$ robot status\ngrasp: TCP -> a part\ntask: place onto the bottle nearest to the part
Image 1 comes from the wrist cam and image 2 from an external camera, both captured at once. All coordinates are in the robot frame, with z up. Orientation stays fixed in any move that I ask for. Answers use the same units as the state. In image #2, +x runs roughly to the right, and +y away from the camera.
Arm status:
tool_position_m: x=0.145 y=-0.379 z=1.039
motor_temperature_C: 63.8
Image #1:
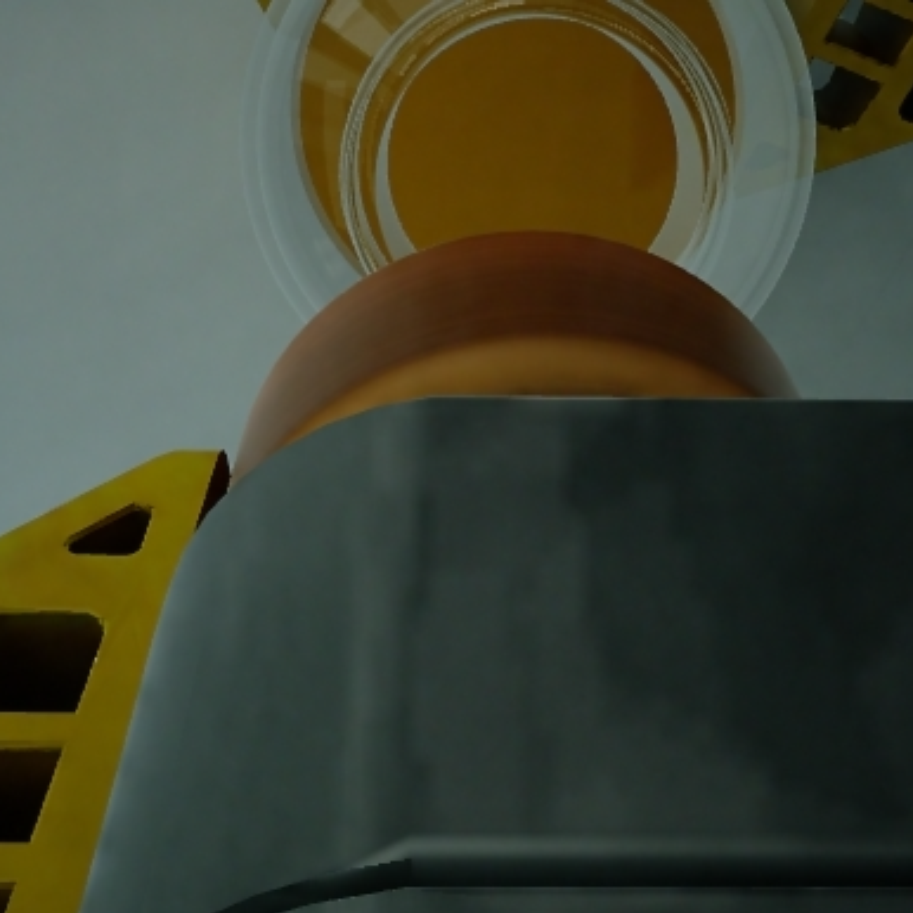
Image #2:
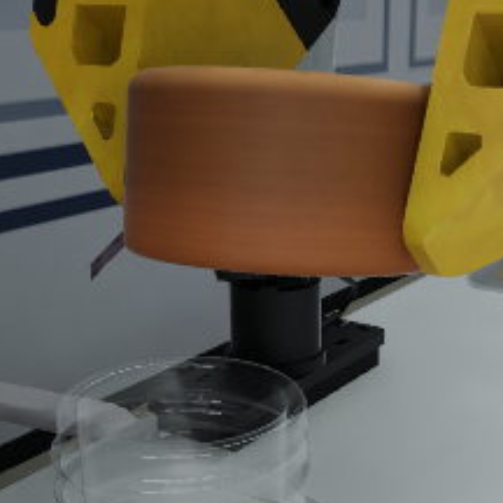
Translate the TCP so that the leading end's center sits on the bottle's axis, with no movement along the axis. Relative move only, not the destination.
x=-0.016 y=-0.019 z=0.000
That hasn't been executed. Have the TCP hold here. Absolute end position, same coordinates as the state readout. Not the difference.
x=0.145 y=-0.379 z=1.039
